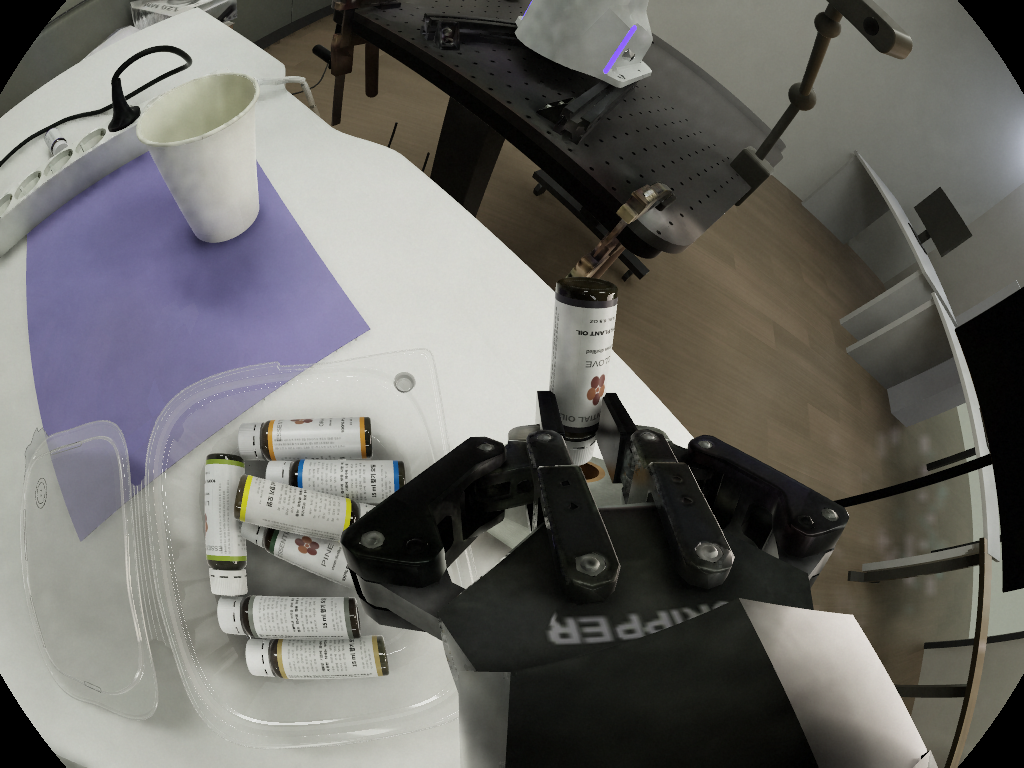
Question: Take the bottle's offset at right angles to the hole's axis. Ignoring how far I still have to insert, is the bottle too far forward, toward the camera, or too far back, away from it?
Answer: It's too far forward.
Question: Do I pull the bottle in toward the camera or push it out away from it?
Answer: Push it out away from the camera, 5 mm.
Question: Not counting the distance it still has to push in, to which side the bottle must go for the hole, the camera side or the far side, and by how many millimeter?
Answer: To the far side, 5 mm.
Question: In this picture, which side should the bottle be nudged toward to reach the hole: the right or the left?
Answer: It should be nudged toward the right.
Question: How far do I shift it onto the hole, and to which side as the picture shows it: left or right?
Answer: 3 mm to the right
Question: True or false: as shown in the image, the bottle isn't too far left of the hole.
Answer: False
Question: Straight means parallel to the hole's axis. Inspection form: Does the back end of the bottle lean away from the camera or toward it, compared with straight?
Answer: The back end leans 17° toward the camera.
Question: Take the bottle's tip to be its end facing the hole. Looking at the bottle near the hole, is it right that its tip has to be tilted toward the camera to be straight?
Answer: Yes
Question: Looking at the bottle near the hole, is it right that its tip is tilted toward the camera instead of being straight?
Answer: No
